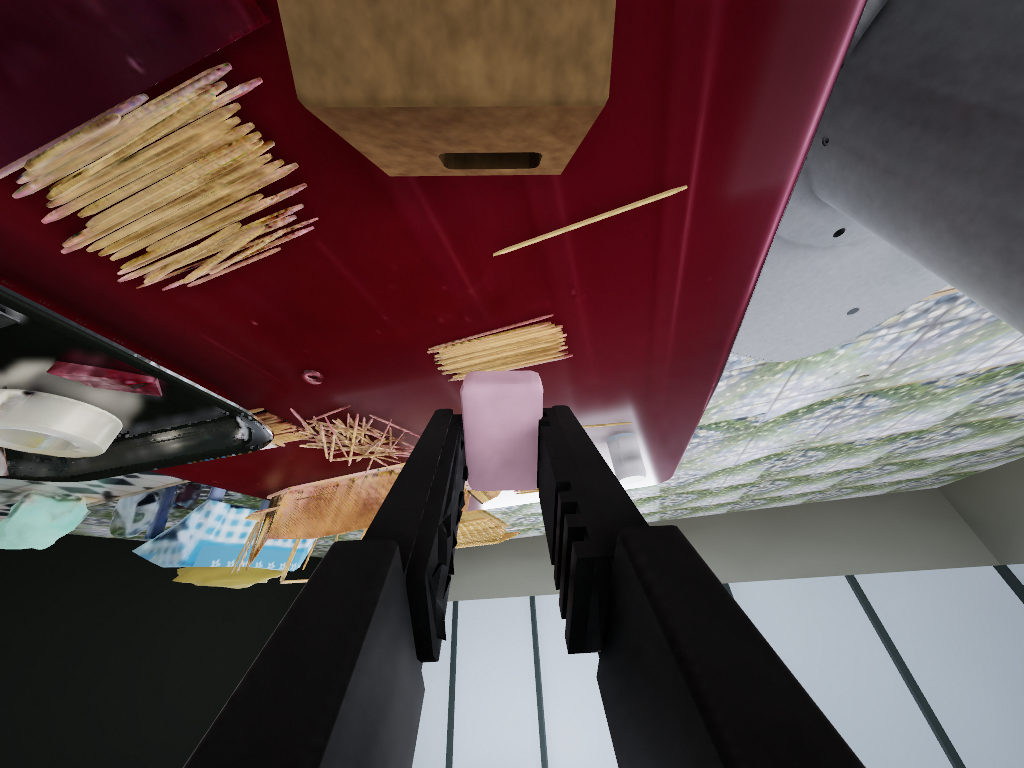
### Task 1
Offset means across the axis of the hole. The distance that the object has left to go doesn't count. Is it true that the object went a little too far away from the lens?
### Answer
No
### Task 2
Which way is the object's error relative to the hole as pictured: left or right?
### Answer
Right
